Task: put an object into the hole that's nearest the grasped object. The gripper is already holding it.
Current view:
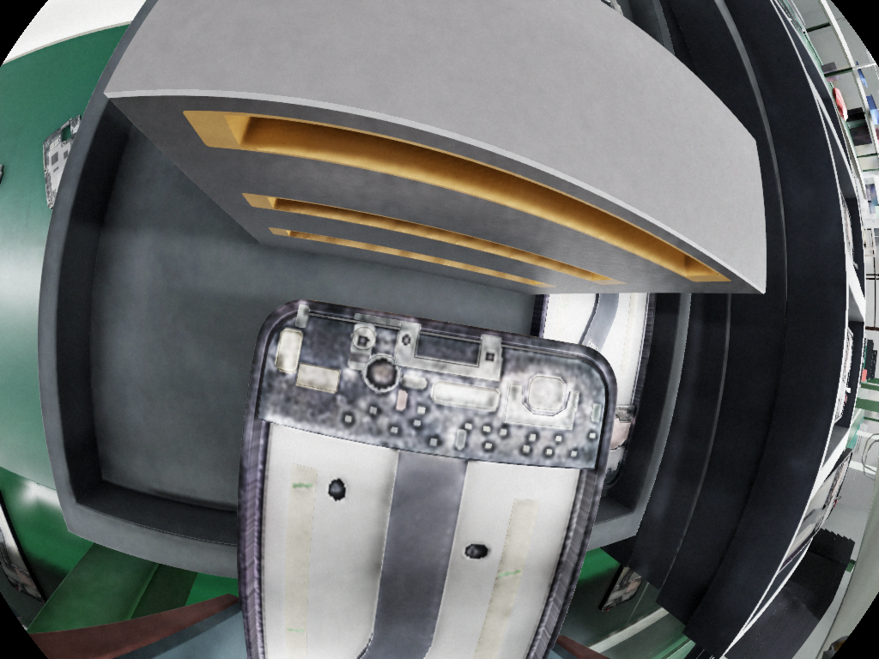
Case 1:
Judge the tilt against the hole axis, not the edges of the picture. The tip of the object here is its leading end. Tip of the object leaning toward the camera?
No
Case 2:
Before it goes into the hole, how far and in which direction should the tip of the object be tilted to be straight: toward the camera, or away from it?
10° toward the camera
